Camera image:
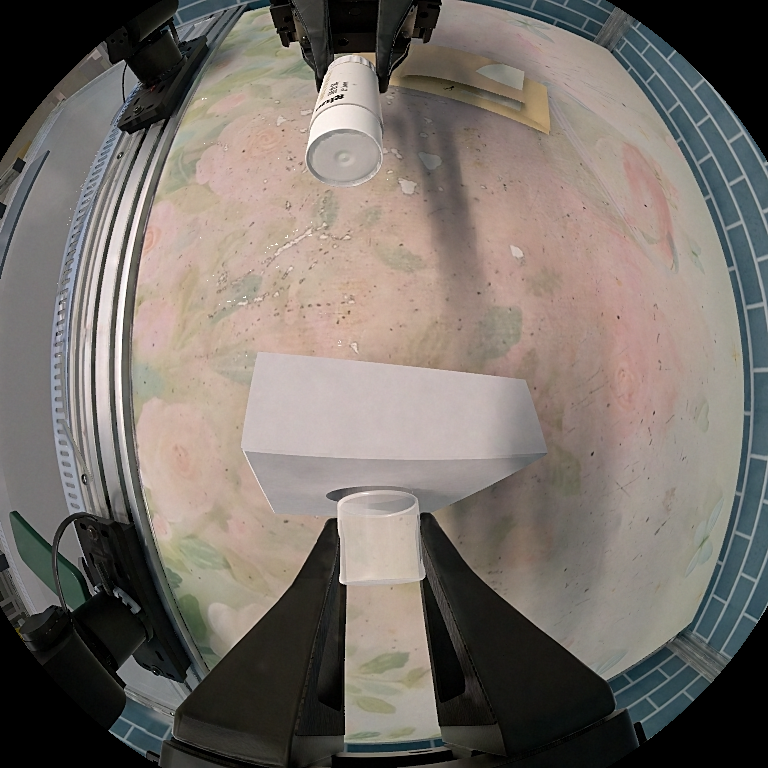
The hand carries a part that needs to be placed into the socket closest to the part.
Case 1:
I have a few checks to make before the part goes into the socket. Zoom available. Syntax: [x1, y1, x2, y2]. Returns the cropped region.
[290, 460, 460, 630]
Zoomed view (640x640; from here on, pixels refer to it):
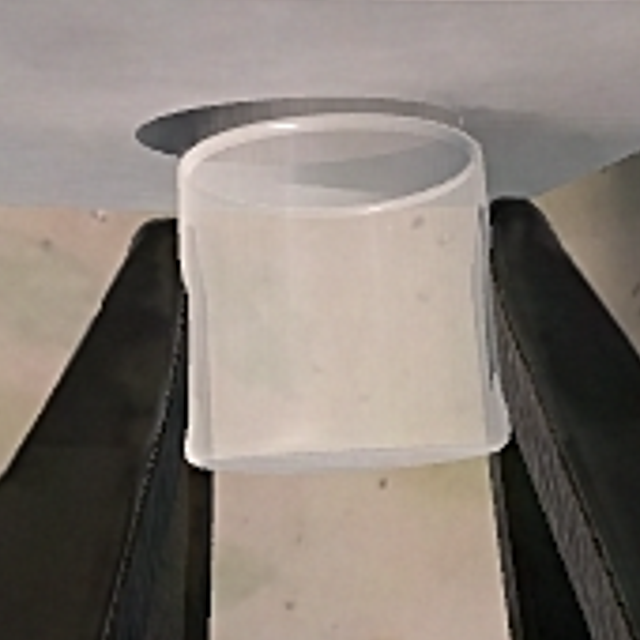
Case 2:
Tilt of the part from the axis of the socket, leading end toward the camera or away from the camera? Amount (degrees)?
Away, 9°
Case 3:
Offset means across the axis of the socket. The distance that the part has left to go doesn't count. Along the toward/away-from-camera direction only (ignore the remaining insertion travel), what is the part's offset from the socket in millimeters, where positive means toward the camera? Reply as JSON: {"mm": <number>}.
{"mm": 2.5}
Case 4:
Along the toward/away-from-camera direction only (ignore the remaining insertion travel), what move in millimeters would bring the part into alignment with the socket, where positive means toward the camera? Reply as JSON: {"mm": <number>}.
{"mm": -2.5}
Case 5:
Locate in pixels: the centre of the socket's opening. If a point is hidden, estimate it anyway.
(298, 135)
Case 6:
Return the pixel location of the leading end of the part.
(330, 167)
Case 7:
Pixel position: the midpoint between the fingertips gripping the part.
(335, 256)
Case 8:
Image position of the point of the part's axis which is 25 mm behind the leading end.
(348, 457)
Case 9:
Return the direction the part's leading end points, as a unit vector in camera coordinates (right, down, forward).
[-0.06, -0.75, 0.66]
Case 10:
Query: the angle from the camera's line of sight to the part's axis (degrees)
71°
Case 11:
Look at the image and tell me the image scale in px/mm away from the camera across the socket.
2.3
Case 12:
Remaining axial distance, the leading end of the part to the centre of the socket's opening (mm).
3.5 mm
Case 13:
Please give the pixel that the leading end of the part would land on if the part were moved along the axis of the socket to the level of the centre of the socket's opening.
(328, 127)
